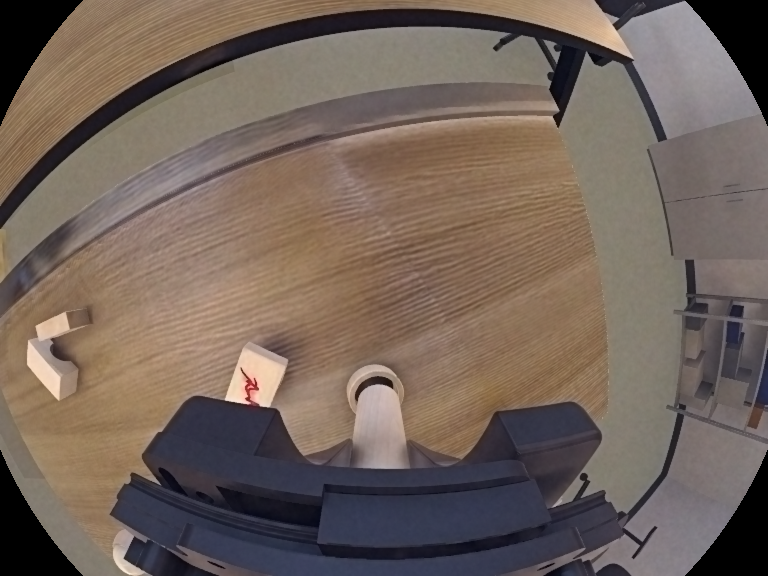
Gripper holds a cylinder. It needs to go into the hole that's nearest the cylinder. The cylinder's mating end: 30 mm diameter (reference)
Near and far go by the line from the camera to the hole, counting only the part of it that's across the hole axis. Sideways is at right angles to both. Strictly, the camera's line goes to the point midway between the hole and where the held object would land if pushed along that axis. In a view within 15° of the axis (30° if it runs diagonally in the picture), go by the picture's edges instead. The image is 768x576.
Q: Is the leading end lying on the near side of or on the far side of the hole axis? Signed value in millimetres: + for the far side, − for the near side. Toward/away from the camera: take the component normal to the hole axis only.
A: +2
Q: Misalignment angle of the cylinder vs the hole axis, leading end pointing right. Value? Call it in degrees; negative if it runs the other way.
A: +11
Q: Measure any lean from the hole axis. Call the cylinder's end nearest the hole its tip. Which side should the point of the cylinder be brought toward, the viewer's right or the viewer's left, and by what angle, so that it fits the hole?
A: The viewer's left, 11°
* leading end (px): (378, 402)
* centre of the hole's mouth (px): (376, 396)
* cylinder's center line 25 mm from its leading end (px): (378, 420)
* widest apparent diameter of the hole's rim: 45 px
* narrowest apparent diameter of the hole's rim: 39 px
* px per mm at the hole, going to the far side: 1.2
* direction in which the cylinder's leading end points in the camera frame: [-0.02, -0.09, 1.00]
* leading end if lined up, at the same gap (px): (378, 400)
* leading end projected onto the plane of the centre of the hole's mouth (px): (376, 399)
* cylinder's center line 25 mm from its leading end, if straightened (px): (386, 418)
